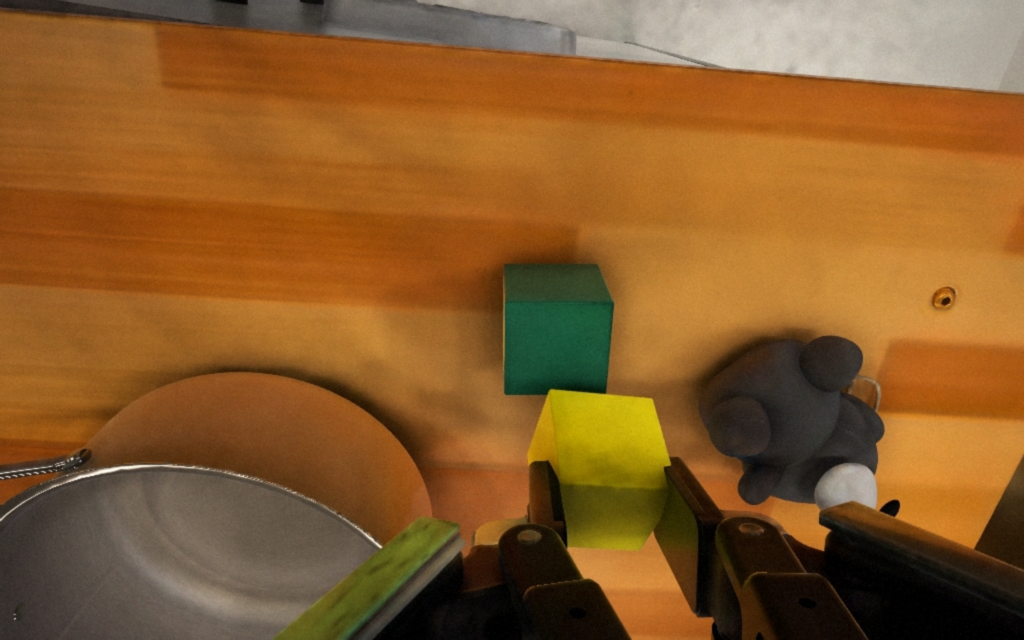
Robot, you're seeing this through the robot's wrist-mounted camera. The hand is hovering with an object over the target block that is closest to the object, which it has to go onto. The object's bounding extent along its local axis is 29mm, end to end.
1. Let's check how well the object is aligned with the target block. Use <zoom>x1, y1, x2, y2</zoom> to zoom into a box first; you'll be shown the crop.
<zoom>470, 260, 780, 570</zoom>
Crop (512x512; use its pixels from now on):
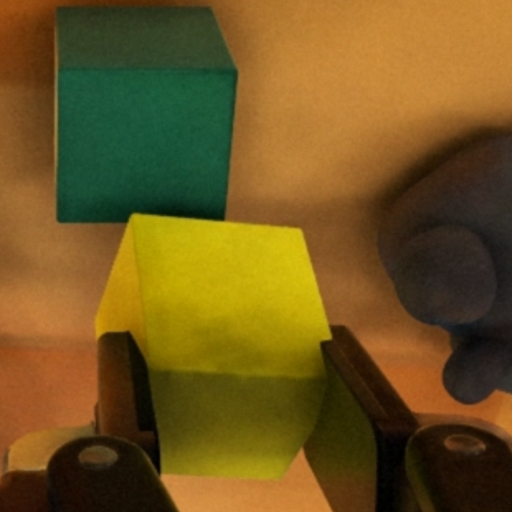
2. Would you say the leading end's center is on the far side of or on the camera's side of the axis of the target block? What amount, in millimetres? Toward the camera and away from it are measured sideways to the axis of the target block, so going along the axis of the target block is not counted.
22.5 mm to the far side
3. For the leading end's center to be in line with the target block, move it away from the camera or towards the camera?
Towards
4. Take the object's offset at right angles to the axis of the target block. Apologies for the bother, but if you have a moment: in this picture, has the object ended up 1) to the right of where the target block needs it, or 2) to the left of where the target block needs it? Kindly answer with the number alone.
1
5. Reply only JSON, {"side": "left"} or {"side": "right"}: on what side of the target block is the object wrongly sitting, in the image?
{"side": "right"}
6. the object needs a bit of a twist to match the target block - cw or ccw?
ccw
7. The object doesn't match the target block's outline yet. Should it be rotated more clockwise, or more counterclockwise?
It should be rotated more counterclockwise.
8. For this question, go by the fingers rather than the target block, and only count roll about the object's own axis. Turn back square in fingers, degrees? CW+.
-10°
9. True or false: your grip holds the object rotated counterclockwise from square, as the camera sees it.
False
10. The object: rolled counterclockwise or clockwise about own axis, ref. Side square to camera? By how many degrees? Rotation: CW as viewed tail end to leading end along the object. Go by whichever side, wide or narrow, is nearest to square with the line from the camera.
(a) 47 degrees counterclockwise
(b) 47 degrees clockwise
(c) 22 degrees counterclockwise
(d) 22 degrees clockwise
d
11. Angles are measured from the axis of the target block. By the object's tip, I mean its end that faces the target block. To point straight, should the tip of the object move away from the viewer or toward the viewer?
away
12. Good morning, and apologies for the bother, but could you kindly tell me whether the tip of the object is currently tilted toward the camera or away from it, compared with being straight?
Toward
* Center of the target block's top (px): (144, 149)
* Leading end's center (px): (194, 274)
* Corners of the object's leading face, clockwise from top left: (130, 210), (302, 226), (249, 330), (93, 319)
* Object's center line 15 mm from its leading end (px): (207, 349)
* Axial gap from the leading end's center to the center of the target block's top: 5.8 mm
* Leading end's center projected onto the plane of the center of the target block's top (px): (189, 255)
